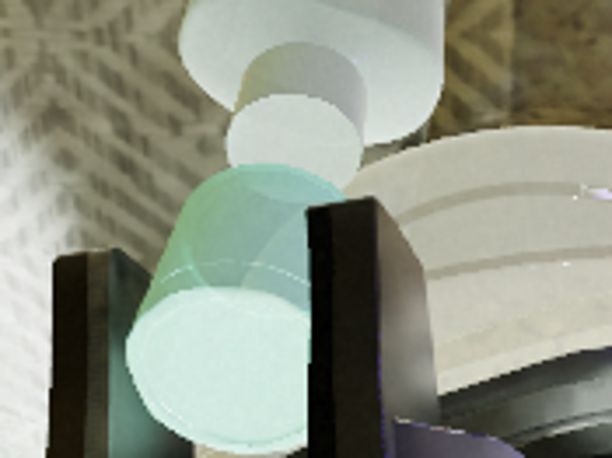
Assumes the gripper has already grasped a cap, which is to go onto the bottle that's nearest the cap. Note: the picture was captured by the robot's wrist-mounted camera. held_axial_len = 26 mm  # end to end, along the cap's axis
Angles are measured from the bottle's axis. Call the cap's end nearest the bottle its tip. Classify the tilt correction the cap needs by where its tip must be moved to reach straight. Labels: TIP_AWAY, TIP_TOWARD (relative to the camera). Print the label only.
TIP_TOWARD

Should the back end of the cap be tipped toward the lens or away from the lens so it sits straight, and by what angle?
Away from the lens, 6°
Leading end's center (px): (272, 242)
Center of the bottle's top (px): (293, 149)
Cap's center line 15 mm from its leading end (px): (251, 316)
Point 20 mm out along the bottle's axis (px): (276, 246)
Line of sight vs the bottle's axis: 36°
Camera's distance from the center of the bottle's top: 17.0 cm
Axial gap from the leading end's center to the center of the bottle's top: 19.4 mm
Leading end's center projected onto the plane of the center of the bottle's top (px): (289, 149)
